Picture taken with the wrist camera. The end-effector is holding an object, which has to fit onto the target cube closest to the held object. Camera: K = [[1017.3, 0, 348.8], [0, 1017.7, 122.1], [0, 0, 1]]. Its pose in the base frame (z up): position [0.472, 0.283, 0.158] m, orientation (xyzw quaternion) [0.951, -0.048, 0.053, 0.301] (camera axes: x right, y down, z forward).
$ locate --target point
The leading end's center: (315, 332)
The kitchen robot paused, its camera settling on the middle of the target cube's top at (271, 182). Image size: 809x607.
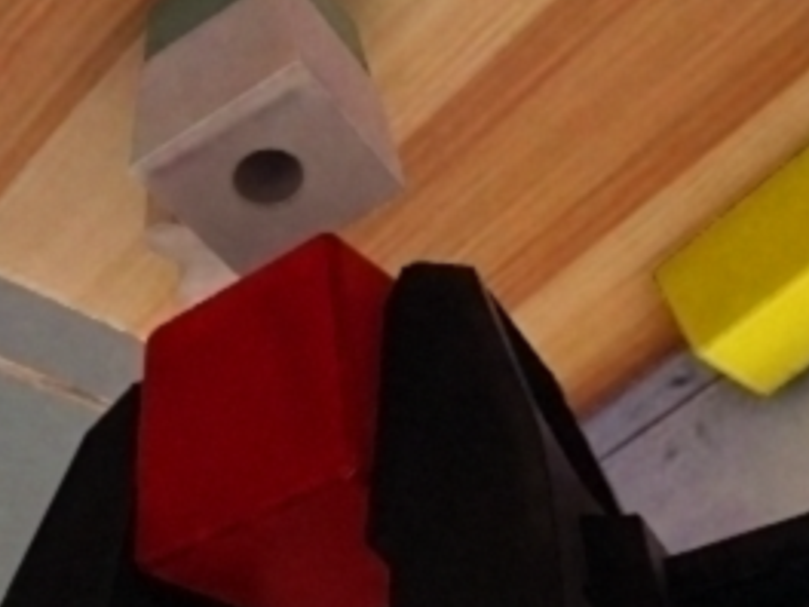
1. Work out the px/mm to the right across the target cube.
6.9
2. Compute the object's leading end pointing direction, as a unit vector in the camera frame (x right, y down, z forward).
[-0.09, -0.69, 0.72]
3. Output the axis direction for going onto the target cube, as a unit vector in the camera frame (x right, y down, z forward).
[-0.13, -0.57, 0.81]
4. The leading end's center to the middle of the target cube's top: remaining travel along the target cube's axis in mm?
29.2 mm
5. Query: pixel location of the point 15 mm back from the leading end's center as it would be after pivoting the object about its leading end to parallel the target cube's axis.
(329, 431)
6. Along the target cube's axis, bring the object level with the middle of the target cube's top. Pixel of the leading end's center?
(295, 185)
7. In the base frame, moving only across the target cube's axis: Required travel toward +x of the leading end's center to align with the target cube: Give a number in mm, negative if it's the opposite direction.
-3.3
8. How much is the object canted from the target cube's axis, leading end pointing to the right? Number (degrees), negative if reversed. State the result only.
2.8
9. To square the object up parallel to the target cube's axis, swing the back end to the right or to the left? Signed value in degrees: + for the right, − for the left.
2.8
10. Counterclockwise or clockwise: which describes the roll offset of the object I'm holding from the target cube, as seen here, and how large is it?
Counterclockwise, 5.9°.
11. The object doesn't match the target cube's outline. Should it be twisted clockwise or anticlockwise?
clockwise
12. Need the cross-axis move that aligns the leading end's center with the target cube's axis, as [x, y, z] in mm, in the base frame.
[-3.3, 1.1, 0.0]
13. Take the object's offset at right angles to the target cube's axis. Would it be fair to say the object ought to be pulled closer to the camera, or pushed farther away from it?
pulled
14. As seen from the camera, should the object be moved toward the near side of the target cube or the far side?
near
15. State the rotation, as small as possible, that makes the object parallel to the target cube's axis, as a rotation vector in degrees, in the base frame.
[-9, 3, 0]
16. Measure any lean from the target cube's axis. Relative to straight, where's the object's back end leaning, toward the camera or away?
It's leaning away from the camera.
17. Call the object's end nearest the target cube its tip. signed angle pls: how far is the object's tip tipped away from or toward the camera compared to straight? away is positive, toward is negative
-8.8°
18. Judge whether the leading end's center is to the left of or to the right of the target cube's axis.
right
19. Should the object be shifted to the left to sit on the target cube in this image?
Yes
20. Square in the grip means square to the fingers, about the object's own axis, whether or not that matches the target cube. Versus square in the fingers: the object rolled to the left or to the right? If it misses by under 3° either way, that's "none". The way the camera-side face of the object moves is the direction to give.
left
